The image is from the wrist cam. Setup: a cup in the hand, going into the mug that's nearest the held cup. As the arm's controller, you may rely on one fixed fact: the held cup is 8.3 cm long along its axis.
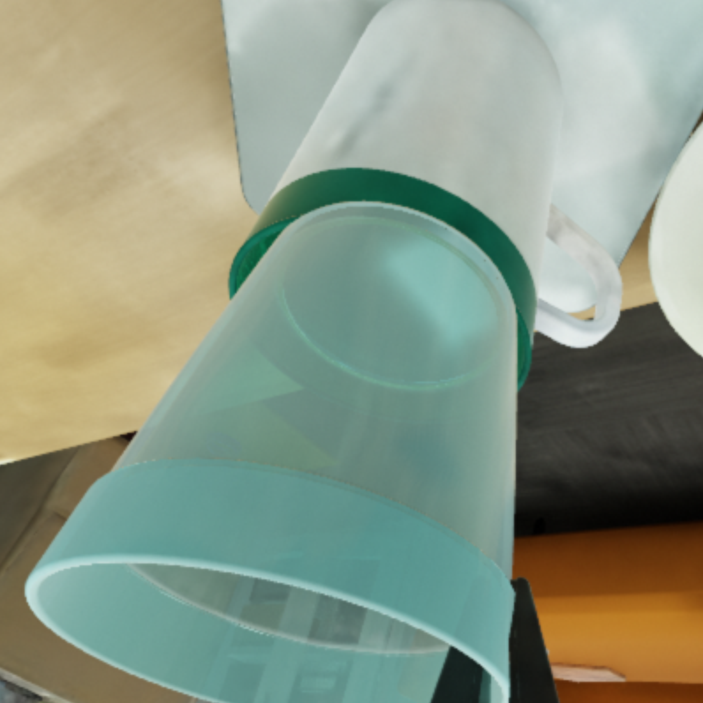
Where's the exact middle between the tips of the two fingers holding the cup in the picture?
(503, 601)
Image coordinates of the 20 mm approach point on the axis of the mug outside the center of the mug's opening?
(359, 405)
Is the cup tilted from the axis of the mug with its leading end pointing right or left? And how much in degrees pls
0°
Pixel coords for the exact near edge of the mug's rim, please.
(413, 238)
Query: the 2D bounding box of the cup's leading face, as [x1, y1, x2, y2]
[271, 198, 516, 386]
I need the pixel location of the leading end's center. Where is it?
(394, 304)
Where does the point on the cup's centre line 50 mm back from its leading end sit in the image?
(333, 494)
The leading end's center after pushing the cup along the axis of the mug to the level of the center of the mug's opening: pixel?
(397, 294)
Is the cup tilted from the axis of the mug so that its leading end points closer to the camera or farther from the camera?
Farther
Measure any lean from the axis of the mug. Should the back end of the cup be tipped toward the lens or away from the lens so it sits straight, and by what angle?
Away from the lens, 4°
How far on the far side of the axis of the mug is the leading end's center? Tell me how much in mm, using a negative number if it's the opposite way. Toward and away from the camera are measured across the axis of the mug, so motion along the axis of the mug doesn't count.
-18
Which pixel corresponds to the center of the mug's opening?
(380, 339)
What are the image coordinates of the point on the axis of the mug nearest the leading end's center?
(377, 349)
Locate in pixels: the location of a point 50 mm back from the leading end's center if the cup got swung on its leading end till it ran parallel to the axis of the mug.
(330, 502)
